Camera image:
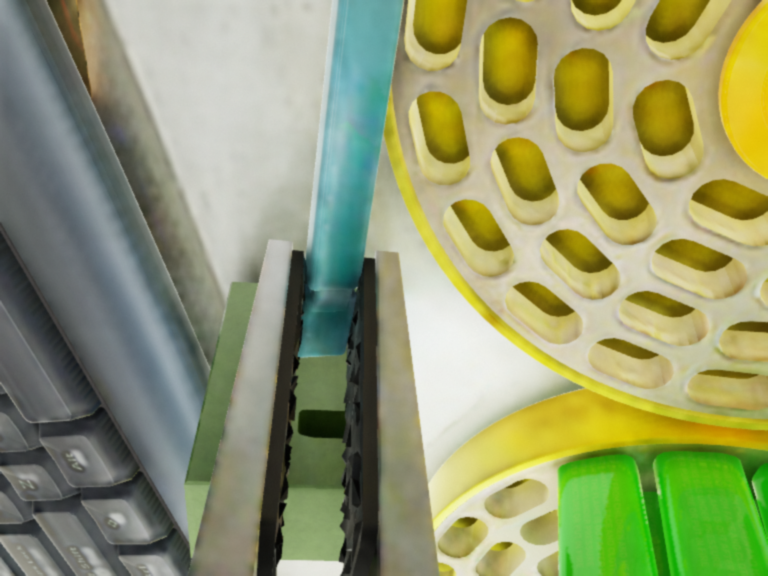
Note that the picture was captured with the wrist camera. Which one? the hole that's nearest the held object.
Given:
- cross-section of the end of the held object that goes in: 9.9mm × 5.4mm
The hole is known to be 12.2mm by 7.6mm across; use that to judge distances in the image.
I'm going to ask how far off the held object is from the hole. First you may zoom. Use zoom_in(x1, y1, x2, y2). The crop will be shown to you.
zoom_in(160, 210, 500, 550)
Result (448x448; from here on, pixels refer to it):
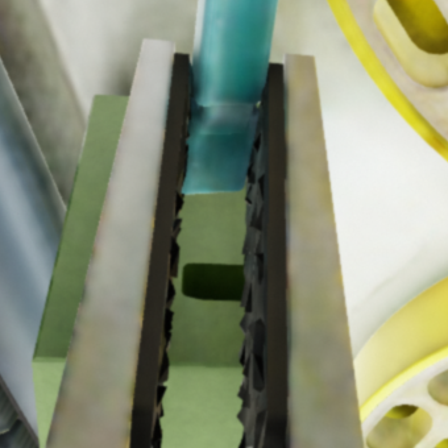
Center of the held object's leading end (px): [208, 184]
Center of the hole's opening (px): [221, 281]
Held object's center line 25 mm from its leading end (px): [229, 32]
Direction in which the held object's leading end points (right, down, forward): [-0.16, 0.82, 0.55]
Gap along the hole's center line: 19.2 mm
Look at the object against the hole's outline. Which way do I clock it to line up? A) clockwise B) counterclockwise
A
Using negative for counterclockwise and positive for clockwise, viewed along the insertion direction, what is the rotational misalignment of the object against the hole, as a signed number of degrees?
-12°
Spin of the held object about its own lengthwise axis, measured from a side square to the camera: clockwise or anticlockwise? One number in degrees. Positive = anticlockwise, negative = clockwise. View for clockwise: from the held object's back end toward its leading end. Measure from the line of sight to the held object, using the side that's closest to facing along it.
15
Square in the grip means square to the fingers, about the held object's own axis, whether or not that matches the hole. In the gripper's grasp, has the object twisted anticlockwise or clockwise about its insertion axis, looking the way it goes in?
Anticlockwise
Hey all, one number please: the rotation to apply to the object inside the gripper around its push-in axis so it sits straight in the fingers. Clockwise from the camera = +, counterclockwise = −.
13°
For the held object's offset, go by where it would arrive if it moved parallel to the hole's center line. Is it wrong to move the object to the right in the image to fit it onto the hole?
No
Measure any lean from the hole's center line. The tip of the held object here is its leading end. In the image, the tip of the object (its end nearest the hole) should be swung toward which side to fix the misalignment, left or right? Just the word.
right
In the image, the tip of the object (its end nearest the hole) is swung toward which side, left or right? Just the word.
left
